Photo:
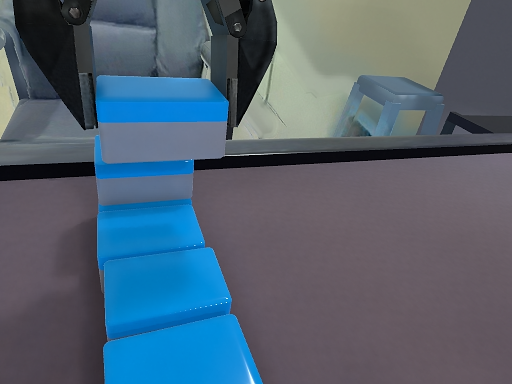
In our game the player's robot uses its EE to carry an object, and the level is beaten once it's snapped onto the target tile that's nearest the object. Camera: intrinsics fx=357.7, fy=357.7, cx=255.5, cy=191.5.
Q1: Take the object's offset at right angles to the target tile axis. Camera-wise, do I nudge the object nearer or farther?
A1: nearer

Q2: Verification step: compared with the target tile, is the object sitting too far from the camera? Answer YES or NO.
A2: YES

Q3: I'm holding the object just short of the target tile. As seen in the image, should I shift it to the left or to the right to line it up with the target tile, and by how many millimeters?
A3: To the left, 5.8 mm

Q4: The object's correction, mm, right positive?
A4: -5.8 mm

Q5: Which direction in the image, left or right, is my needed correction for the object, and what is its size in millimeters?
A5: Left, 5.8 mm

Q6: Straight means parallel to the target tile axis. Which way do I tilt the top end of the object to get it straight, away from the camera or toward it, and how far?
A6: Toward the camera, 2 degrees

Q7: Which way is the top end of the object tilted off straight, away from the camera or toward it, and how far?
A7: Away from the camera, 2 degrees
